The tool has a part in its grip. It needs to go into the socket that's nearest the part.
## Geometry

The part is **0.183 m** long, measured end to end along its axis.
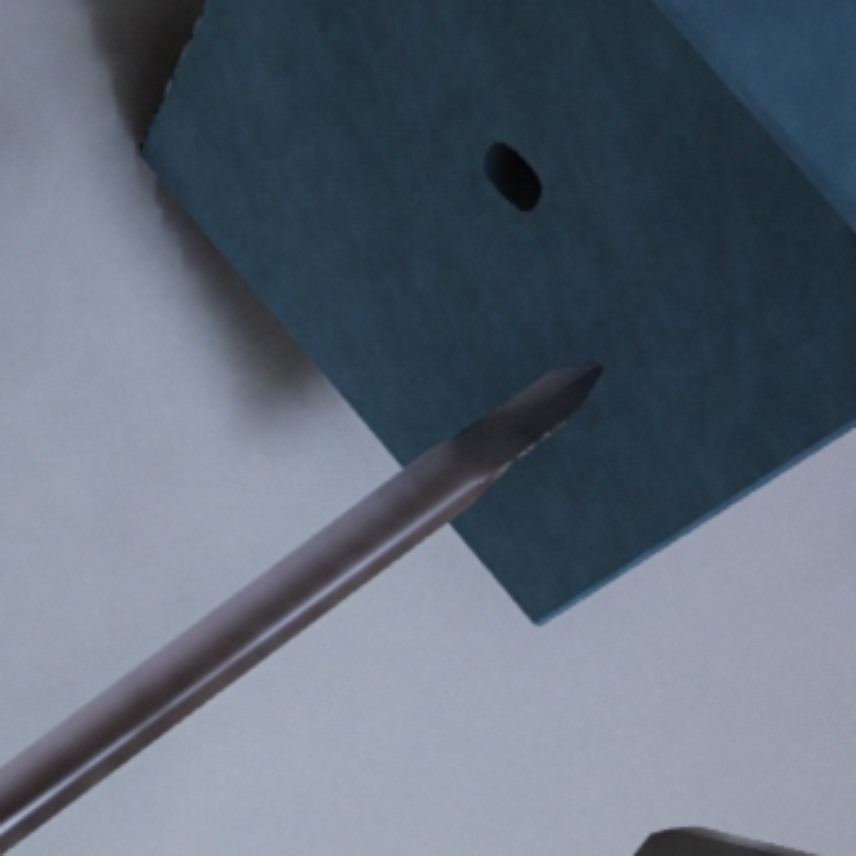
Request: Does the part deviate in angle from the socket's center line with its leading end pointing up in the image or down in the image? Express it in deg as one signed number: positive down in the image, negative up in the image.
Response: +1
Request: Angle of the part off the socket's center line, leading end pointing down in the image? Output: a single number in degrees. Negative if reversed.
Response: +1
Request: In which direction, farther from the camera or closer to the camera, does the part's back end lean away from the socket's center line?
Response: farther
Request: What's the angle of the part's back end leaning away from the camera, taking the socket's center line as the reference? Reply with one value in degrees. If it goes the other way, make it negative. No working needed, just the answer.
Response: +2
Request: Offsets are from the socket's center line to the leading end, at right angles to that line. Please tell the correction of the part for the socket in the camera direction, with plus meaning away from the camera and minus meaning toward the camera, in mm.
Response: +2 mm
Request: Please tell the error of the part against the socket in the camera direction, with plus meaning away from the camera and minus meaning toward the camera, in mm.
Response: -2 mm
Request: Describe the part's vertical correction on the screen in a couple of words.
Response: Move it up
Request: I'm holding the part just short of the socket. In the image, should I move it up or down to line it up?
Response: up
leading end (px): (598, 366)
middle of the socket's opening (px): (512, 177)
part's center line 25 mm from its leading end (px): (332, 564)
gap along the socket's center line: 5 mm
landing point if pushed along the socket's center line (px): (650, 326)
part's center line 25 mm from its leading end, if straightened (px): (342, 568)
